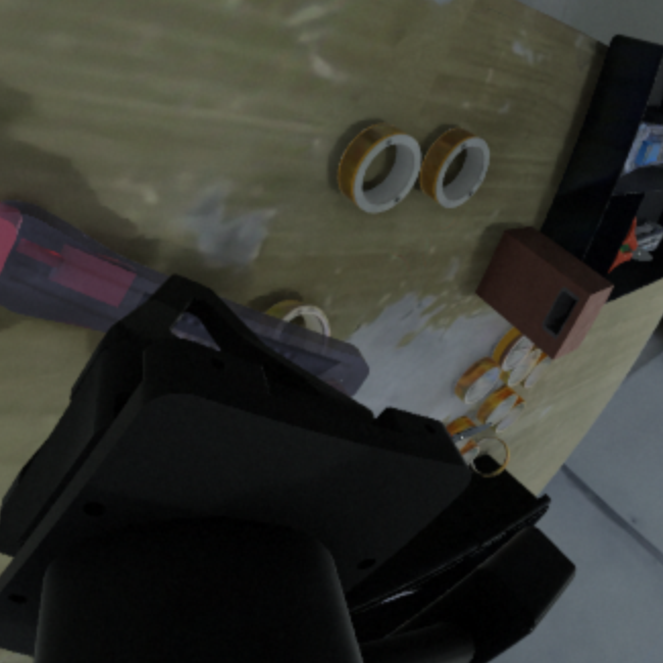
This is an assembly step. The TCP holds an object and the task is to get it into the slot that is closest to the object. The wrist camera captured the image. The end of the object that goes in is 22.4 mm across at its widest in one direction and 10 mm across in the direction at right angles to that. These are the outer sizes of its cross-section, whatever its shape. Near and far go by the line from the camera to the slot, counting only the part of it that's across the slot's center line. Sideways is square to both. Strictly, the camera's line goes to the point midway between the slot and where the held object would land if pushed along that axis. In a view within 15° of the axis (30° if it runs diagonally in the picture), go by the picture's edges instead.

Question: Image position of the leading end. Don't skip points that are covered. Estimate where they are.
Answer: (356, 378)
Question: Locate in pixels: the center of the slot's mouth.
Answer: (559, 312)
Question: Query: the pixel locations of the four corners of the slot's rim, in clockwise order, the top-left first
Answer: (562, 289), (576, 300), (556, 335), (543, 324)
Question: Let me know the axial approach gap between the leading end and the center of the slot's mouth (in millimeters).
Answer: 148.4
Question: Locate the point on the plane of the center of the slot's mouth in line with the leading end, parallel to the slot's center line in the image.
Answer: (560, 312)
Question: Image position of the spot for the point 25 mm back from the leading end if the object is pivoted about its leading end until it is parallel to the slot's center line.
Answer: (302, 391)
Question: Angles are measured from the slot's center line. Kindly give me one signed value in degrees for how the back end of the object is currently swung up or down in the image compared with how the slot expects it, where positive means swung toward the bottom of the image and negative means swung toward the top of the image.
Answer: -25°
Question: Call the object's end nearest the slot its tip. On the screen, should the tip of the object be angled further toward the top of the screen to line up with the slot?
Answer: Yes
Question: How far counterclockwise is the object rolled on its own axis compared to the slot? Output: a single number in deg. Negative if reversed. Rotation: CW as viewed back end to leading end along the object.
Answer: 3
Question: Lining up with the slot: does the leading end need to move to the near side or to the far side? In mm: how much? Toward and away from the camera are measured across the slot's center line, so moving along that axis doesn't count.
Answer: 0.2 mm to the far side
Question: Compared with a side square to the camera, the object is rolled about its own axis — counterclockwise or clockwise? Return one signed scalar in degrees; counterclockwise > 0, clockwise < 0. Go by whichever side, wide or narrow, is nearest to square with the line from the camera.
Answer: -30
